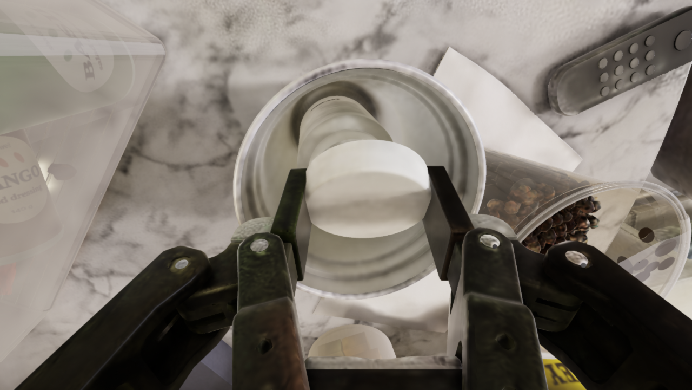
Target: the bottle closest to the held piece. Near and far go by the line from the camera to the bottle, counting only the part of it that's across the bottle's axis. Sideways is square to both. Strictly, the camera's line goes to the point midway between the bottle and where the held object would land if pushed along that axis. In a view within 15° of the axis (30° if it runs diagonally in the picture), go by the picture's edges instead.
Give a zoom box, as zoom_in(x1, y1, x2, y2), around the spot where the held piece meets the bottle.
zoom_in(230, 40, 480, 290)
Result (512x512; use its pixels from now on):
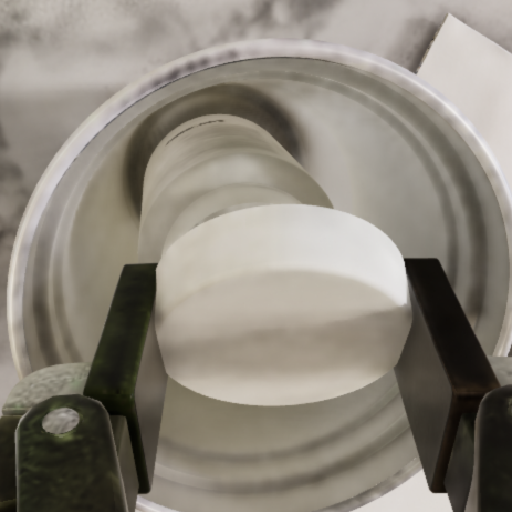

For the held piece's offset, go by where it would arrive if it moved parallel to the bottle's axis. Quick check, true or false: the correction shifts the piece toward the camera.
False

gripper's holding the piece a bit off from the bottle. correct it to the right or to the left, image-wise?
to the left

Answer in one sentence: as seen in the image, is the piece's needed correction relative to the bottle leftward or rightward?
Its needed correction is leftward.

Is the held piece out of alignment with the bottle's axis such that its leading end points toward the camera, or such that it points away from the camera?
Toward

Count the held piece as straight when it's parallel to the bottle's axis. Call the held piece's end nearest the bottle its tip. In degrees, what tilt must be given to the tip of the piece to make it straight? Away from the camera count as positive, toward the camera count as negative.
+28°

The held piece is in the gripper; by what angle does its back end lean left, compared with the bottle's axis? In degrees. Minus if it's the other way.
15

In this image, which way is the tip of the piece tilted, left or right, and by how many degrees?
Right, 15 degrees
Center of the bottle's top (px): (253, 293)
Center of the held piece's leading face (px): (278, 290)
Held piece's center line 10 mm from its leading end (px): (281, 334)
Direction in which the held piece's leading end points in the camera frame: [-0.02, -0.83, 0.56]
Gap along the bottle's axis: 19.6 mm
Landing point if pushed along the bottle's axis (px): (262, 255)
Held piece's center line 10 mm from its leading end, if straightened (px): (287, 311)
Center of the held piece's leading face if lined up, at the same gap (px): (267, 331)
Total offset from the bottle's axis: 8.8 mm
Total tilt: 32°
